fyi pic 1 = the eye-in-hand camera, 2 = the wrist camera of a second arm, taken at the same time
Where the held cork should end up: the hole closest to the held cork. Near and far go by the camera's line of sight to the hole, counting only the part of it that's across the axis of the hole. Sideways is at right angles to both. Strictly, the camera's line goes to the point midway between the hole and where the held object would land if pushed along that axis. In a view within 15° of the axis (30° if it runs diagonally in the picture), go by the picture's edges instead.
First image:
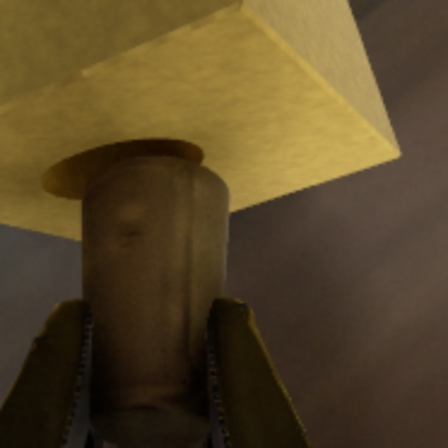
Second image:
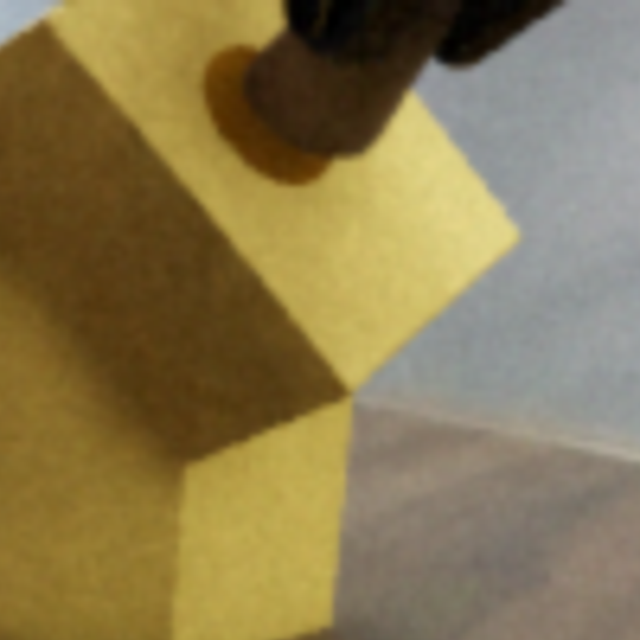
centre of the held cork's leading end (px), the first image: (155, 196)
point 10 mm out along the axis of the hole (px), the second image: (318, 89)
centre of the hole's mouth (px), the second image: (269, 115)
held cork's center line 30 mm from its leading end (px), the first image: (150, 422)
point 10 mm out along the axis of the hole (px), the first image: (135, 240)
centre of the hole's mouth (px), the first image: (123, 171)
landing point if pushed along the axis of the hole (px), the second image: (289, 117)
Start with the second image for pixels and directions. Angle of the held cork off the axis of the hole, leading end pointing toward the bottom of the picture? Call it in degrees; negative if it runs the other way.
+18.2
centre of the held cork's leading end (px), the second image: (311, 106)
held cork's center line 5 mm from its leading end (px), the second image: (326, 86)
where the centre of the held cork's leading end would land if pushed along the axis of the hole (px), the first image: (150, 167)
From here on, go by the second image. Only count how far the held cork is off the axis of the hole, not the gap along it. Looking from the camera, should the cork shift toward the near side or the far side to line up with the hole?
Near side
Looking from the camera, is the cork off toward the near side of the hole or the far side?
Far side
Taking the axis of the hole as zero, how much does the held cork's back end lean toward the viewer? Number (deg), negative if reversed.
+4.8
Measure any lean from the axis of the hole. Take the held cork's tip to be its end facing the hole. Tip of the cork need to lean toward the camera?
Yes
